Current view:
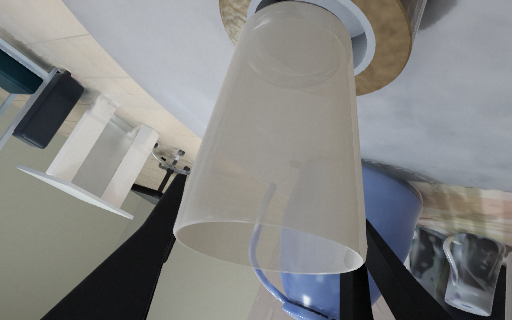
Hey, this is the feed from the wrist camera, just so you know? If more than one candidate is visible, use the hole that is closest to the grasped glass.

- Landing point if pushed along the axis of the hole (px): (301, 31)

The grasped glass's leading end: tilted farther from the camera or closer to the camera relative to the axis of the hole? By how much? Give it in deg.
Farther, 8°

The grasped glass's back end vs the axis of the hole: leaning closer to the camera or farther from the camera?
Closer
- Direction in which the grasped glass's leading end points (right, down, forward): [0.15, -0.88, 0.45]

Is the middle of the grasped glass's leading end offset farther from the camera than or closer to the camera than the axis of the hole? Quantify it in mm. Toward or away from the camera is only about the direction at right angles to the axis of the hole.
Closer, 2.9 mm
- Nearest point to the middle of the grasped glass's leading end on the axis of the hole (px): (301, 52)
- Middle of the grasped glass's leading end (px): (294, 45)
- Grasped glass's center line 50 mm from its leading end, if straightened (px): (256, 131)
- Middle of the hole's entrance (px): (307, 38)

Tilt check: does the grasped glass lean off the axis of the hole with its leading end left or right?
Left

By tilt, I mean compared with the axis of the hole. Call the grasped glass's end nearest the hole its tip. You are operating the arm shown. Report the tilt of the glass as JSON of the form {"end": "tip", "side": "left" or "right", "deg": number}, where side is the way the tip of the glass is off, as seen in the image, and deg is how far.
{"end": "tip", "side": "left", "deg": 12}
